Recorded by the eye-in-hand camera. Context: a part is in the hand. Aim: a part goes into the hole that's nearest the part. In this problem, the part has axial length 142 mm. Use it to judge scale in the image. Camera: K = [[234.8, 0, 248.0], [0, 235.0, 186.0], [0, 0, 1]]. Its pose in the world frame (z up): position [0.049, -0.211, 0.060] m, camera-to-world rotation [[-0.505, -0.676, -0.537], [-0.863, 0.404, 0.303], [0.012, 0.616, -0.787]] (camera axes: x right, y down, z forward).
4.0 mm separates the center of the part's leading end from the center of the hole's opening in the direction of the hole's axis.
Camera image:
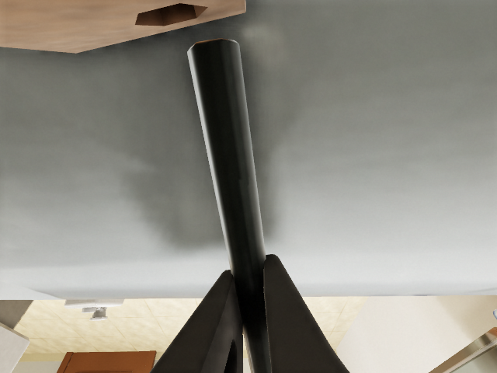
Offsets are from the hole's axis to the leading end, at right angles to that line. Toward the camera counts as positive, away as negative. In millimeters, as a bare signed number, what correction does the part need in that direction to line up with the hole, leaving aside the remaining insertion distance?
3.8
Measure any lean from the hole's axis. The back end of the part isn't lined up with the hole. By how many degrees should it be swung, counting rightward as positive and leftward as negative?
+4.3°
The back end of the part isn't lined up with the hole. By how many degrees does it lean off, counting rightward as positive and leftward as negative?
-4.3°
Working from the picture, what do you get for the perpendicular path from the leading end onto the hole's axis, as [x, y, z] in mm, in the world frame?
[2.3, 3.8, 4.6]
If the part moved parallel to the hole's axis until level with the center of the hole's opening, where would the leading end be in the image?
(205, 15)
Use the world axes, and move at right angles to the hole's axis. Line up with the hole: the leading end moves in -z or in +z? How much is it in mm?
+z, 4.6 mm
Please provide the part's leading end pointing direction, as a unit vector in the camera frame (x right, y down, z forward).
[-0.13, -0.92, -0.37]
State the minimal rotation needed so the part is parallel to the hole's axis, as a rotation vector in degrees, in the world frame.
[-1, -5, 3]
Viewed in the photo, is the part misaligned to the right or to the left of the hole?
Right
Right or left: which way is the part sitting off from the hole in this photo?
right
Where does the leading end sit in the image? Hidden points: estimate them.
(212, 43)
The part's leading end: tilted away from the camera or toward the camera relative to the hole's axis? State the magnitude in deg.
away, 4.2 deg
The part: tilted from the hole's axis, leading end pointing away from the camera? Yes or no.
yes
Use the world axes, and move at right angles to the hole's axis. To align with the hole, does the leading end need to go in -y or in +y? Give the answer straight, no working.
+y
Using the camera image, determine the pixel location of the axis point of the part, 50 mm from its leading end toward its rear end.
(249, 275)
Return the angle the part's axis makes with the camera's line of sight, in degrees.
79.7 deg
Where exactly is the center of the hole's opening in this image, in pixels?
(170, 16)
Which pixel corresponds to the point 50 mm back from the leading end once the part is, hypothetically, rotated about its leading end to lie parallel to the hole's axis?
(261, 261)
